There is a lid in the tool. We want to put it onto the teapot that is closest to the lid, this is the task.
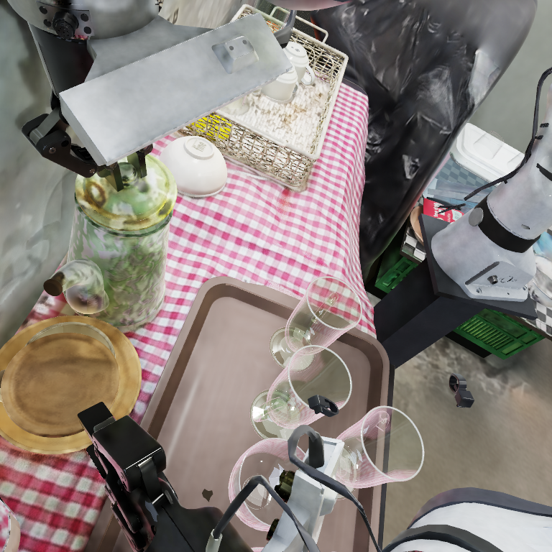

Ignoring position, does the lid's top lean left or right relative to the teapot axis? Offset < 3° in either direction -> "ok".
Left

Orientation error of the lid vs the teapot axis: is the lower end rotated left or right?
Right

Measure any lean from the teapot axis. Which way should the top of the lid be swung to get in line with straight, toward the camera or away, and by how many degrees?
Away from the camera, 11.3°
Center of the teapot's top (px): (126, 199)
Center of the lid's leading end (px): (127, 189)
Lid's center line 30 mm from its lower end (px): (124, 171)
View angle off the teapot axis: 42.7°
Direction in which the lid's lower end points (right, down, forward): [-0.21, 0.38, 0.90]
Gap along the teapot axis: 15.5 mm
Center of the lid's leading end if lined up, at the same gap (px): (127, 189)
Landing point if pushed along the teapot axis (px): (126, 200)
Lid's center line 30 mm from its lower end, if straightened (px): (130, 167)
